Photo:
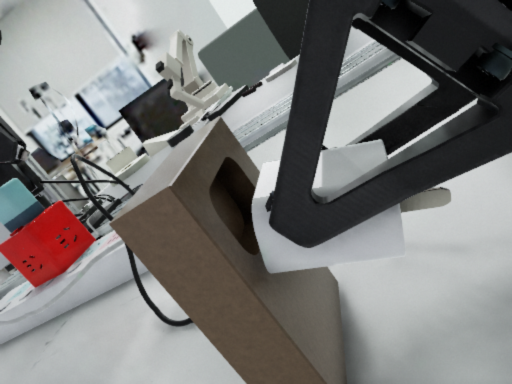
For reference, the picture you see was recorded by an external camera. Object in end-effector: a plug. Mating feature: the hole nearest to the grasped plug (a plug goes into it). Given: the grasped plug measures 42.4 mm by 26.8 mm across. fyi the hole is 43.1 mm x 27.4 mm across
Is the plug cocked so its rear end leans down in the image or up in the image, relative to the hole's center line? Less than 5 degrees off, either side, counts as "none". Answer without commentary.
Down

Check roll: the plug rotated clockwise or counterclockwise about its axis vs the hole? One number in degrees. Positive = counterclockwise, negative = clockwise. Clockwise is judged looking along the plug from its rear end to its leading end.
+4

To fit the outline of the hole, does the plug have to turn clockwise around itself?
Yes
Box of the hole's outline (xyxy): [209, 157, 266, 255]
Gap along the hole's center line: 6 mm
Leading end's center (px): (267, 213)

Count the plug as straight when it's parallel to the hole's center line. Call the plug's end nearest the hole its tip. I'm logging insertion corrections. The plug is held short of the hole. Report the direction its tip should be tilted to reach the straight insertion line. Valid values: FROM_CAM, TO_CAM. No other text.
FROM_CAM

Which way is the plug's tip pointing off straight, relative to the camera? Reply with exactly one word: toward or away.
toward
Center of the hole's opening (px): (241, 202)
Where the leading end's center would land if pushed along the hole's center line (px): (252, 222)

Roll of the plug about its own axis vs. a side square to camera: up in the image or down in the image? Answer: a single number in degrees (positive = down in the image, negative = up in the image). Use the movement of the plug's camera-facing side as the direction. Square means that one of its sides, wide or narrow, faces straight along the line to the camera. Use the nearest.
+30
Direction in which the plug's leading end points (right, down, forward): [-0.96, 0.16, 0.23]
